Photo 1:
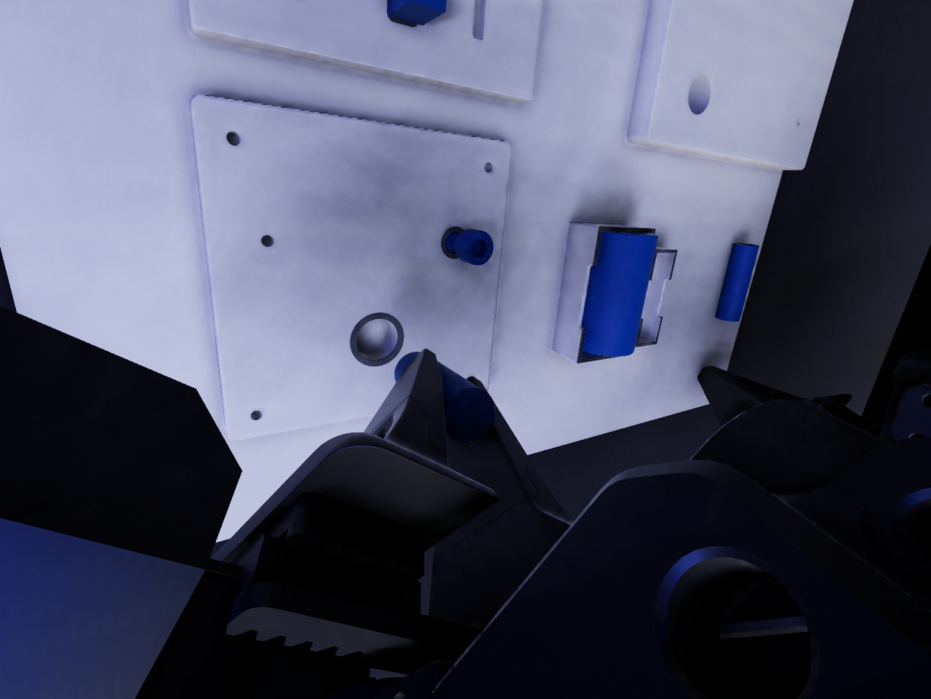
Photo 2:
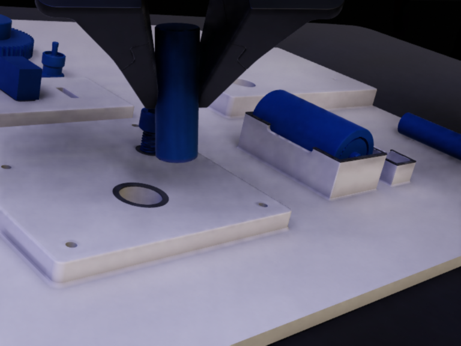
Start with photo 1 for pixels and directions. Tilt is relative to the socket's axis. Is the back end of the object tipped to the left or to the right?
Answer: left

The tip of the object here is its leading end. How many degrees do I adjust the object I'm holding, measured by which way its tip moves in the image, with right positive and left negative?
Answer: -6.1°

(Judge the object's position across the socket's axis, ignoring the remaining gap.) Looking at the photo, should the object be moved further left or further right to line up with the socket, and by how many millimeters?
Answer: Further left, 7.0 mm

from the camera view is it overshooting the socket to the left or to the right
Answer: to the right

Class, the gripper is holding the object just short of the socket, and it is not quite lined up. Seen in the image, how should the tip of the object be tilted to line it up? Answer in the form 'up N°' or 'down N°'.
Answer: up 8.0°

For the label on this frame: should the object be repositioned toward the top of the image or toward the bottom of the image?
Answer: Top

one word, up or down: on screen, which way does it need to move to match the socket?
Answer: up
